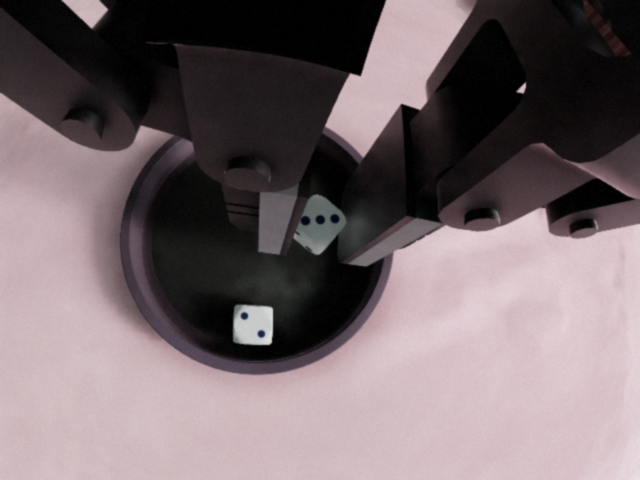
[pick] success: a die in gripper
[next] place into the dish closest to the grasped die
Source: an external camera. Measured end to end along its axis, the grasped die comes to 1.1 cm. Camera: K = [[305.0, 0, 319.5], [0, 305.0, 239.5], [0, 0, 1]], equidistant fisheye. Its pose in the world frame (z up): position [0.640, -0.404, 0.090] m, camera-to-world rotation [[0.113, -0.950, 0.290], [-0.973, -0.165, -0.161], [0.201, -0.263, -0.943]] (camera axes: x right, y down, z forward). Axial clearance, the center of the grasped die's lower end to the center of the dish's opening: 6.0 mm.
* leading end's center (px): (312, 229)
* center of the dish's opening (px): (257, 223)
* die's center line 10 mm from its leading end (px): (319, 220)
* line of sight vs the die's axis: 16°
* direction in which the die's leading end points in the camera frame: [-0.19, 0.18, 0.97]
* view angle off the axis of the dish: 18°
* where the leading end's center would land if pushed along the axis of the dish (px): (309, 235)
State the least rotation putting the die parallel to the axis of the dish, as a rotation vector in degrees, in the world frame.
[0, 5, 0]
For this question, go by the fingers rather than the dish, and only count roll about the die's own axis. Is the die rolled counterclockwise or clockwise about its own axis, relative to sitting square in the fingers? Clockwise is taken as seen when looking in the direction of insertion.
clockwise
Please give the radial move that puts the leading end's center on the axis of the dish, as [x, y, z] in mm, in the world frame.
[0.9, 15.0, 0.0]
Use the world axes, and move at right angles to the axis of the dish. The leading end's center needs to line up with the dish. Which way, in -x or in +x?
+x
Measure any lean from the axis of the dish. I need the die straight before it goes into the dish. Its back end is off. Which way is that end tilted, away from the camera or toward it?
Toward the camera.
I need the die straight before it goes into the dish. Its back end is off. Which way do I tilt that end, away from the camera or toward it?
Away from the camera.
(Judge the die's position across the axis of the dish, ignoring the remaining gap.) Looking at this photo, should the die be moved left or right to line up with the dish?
It should be moved left.
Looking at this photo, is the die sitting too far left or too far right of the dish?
It's sitting too far right.
